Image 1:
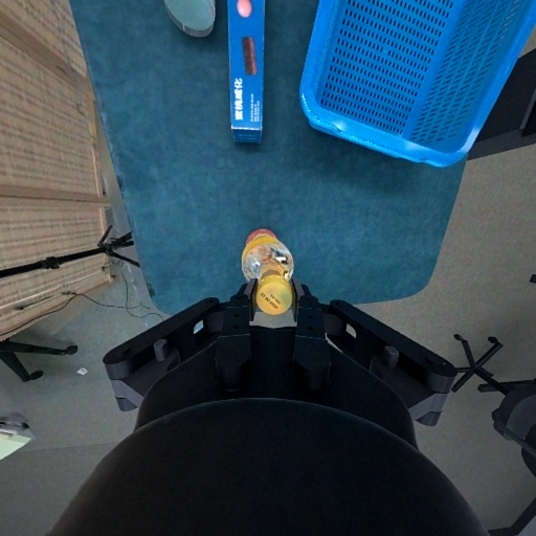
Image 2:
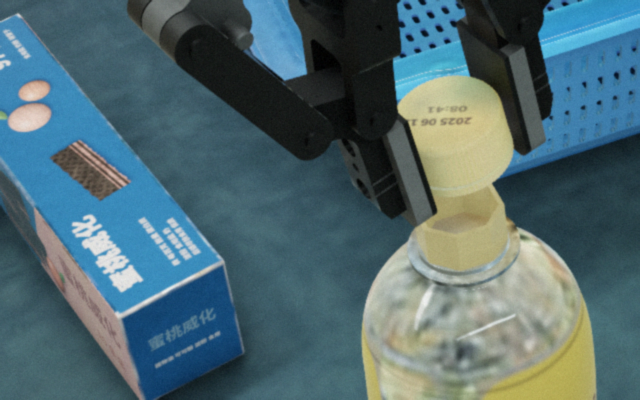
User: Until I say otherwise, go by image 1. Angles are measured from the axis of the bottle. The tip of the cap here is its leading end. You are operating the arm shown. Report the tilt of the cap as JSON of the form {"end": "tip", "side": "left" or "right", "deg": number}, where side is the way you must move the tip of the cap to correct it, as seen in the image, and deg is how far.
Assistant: {"end": "tip", "side": "left", "deg": 7}

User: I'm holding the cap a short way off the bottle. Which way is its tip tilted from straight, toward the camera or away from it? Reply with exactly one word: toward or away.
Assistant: away

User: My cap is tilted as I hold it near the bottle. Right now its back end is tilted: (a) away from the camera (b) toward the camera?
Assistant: b

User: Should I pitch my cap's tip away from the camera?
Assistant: No.

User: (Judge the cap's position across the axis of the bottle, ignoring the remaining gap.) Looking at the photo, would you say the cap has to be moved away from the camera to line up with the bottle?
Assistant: No

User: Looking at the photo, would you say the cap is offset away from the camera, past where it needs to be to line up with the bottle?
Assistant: Yes
